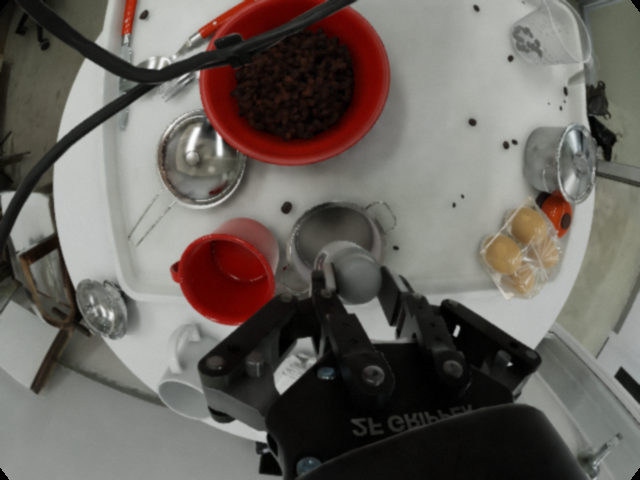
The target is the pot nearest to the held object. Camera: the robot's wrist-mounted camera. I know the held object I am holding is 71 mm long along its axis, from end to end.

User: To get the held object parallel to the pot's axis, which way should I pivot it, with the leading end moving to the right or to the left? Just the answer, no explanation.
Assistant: Right
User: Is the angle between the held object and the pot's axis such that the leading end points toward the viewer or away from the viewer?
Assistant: Away
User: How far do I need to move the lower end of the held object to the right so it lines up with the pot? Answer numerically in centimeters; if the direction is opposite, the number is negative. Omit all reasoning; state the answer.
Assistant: -0.05
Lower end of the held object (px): (342, 268)
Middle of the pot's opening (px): (337, 251)
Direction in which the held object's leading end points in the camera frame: [-0.07, -0.02, 1.00]
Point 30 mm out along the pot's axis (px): (340, 264)
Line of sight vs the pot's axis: 22°
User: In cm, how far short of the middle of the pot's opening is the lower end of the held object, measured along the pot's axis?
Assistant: Unclear from this far: probably 2.80 to 5.50 cm. A closer look would help.
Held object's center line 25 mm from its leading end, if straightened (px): (345, 281)
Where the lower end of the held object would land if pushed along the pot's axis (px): (337, 251)
